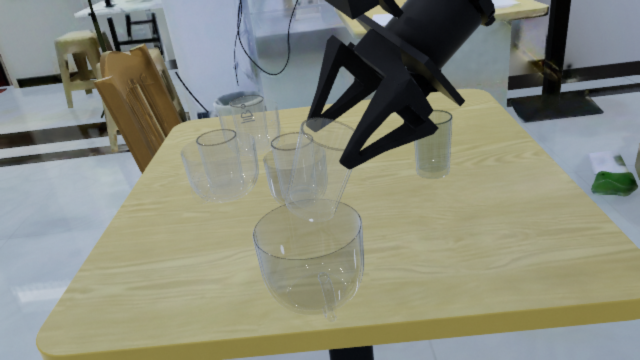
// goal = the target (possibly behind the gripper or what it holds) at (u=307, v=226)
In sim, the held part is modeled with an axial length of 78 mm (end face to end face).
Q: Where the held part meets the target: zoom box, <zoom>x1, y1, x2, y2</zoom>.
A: <zoom>230, 100, 450, 320</zoom>
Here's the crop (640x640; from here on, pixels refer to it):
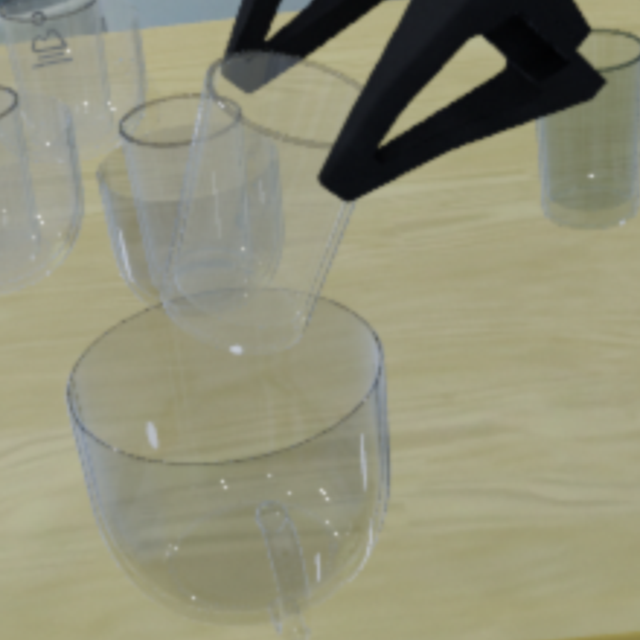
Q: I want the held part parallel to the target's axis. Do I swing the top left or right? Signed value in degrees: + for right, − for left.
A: -20
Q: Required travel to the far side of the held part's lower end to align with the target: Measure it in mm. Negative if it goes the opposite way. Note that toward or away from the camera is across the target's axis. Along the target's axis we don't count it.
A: -2.8
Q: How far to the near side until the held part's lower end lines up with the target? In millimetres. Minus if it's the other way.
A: 2.8
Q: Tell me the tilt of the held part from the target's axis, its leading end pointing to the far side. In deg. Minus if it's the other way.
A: 7
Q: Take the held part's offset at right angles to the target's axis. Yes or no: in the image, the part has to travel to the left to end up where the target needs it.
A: Yes
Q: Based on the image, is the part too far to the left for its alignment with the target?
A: No
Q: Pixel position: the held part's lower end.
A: [232, 310]
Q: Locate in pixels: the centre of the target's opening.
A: [224, 368]
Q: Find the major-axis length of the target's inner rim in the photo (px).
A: 309
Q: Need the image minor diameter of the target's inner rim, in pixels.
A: 167
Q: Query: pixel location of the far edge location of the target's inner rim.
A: [213, 292]
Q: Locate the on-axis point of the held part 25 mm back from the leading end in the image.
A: [252, 245]
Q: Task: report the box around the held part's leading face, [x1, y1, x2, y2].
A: [160, 266, 303, 357]
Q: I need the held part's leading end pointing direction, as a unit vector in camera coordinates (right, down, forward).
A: [-0.25, 0.82, 0.52]
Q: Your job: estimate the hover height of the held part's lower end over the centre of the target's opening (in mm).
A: 18.9
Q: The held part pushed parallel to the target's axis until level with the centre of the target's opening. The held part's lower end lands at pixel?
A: [240, 361]
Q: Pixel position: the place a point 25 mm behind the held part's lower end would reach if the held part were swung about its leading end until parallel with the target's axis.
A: [222, 240]
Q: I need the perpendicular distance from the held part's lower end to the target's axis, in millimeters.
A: 6.0
